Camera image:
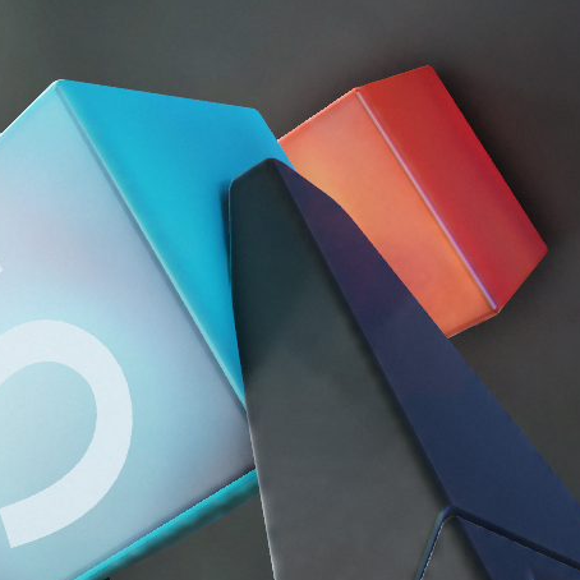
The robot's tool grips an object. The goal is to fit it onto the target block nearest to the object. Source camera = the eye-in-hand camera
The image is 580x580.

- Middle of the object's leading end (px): [221, 327]
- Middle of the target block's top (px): [322, 259]
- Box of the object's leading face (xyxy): [49, 105, 438, 537]
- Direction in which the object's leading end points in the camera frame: [0.56, -0.03, 0.82]
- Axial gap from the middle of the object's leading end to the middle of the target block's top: 30 mm
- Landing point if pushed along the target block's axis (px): [333, 254]

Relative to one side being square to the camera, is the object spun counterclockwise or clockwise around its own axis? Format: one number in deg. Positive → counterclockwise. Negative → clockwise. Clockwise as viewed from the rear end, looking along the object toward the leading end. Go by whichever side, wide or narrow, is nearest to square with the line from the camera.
21

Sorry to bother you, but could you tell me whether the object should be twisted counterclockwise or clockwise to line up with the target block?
Clockwise

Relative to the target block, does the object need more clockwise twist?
Yes.

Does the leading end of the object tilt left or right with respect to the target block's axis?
Right

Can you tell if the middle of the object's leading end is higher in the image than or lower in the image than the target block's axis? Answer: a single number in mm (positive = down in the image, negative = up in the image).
-1

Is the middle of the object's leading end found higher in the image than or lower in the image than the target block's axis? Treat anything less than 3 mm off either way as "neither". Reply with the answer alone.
neither

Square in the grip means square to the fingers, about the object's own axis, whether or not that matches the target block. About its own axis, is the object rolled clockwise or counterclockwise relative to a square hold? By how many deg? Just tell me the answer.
Counterclockwise, 8 degrees

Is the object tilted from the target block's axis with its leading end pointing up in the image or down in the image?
Down
